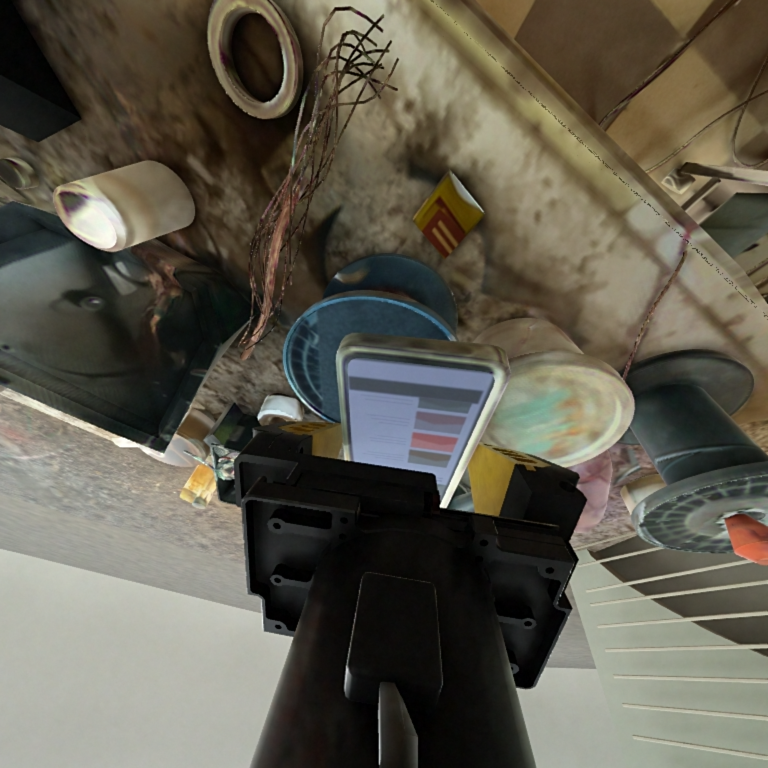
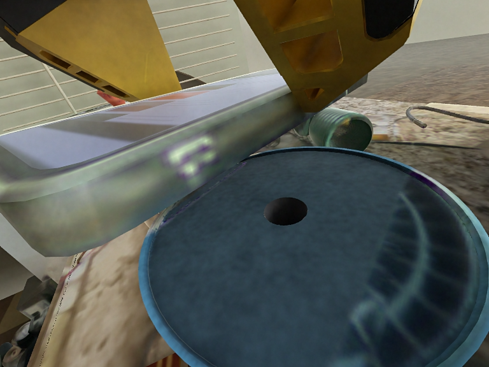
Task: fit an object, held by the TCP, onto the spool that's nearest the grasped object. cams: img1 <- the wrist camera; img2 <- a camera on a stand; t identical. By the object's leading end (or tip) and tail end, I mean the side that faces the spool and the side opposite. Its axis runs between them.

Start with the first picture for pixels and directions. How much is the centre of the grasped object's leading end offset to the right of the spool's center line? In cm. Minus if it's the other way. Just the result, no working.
2.88

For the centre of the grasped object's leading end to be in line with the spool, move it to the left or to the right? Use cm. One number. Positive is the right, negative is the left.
-2.88

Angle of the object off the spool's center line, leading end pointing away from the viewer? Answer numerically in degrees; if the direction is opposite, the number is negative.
-4

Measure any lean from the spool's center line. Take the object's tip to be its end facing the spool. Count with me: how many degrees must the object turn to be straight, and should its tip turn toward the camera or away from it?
4 degrees, away from the camera.

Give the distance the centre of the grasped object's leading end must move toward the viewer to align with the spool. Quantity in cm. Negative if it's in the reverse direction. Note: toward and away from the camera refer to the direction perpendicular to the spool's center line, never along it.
1.36

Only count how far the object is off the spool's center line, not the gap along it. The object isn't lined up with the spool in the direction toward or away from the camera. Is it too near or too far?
Too far

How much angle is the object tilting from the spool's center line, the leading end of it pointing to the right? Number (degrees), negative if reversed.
1

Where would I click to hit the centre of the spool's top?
(372, 377)

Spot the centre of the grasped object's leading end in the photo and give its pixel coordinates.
(405, 439)

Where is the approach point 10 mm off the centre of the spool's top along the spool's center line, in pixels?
(370, 387)

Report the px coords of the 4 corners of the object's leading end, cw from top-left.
(333, 327), (513, 347), (442, 498), (351, 485)

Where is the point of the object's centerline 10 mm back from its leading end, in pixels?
(403, 452)

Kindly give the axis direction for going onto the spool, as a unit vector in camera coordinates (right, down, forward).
[0.12, -0.68, 0.73]

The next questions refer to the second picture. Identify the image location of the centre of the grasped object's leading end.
(239, 112)

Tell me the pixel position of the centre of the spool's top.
(284, 209)

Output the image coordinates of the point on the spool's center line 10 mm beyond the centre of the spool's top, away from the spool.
(281, 192)

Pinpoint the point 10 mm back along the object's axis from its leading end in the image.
(235, 90)

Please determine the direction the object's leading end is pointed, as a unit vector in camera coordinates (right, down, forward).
[0.15, 0.86, 0.48]

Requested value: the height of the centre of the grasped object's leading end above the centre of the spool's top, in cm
4.04 cm

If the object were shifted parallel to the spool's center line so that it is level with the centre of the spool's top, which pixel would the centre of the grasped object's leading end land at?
(253, 181)

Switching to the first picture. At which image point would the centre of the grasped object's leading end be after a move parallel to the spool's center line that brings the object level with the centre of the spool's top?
(408, 396)

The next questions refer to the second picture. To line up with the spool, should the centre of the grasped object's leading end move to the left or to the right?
right

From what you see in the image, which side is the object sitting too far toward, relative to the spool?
The left

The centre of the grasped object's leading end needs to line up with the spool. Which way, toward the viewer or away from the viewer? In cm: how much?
toward, 2.90 cm

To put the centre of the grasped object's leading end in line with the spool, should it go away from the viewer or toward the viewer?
toward
